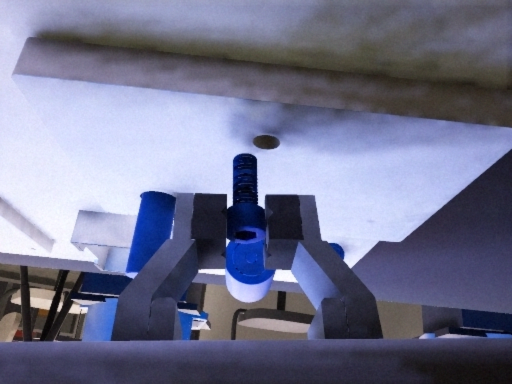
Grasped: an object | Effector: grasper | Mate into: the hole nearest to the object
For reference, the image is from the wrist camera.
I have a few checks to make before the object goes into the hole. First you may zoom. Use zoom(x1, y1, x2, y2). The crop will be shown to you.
zoom(160, 130, 290, 260)
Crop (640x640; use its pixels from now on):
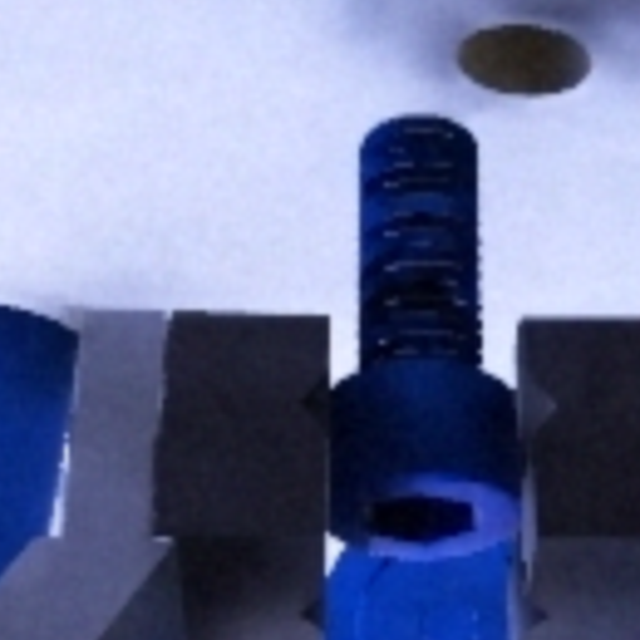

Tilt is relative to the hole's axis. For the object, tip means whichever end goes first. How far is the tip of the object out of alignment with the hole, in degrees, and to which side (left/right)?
5.8 degrees, left

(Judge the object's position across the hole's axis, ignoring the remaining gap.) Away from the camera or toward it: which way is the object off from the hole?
away

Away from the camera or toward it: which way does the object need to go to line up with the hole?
toward

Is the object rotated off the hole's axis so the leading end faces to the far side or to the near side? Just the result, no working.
far side
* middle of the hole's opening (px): (523, 62)
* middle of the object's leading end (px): (418, 144)
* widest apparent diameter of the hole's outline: 133 px
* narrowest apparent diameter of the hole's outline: 69 px
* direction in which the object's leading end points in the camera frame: [-0.02, -0.86, 0.52]
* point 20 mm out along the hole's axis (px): (499, 334)
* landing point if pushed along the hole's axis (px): (425, 82)
